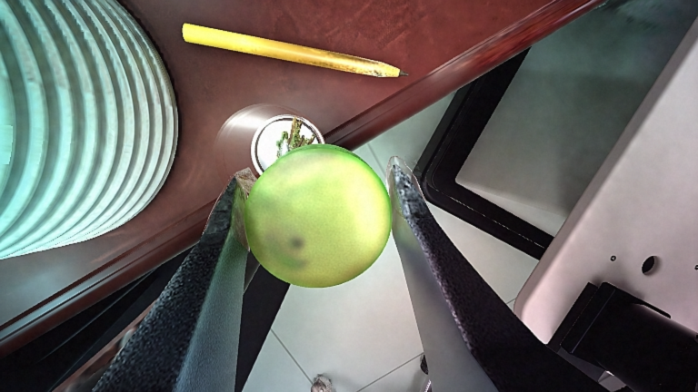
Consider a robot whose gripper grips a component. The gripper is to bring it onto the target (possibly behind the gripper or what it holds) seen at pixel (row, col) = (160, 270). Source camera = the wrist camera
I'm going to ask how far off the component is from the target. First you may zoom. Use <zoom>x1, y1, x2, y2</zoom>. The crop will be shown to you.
<zoom>120, 12, 500, 392</zoom>
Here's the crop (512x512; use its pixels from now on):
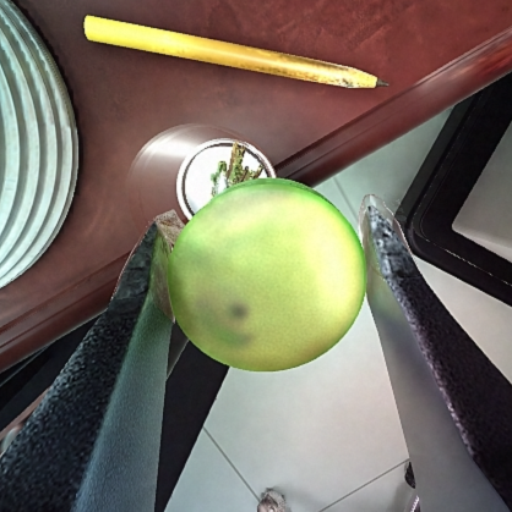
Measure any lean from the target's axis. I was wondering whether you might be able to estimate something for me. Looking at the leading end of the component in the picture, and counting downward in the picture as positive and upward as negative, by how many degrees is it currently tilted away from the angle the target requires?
-4°
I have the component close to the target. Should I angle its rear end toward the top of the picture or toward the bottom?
Top
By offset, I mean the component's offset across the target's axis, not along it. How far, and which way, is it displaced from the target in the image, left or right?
19.8 mm right
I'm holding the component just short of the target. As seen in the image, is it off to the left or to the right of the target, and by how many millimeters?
To the right, 19.8 mm
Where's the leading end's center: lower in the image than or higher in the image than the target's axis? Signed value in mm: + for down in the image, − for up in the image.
17.9
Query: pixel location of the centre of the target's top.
x=202, y=200
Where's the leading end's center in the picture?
x=270, y=264
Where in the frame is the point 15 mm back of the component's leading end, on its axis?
x=271, y=281
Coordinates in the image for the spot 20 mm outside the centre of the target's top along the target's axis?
x=190, y=206
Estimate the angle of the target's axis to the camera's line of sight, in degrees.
10 degrees
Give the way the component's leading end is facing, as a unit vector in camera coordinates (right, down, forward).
[-0.12, -0.26, 0.96]
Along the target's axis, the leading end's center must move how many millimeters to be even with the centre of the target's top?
Hard to tell from nearly end-on: roughly 0 to 12 mm. A look from the side would help.
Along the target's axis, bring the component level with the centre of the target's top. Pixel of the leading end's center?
x=269, y=256
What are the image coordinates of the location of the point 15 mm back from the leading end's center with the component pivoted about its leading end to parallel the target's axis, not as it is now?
x=271, y=278
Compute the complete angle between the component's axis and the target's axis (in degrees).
4 degrees
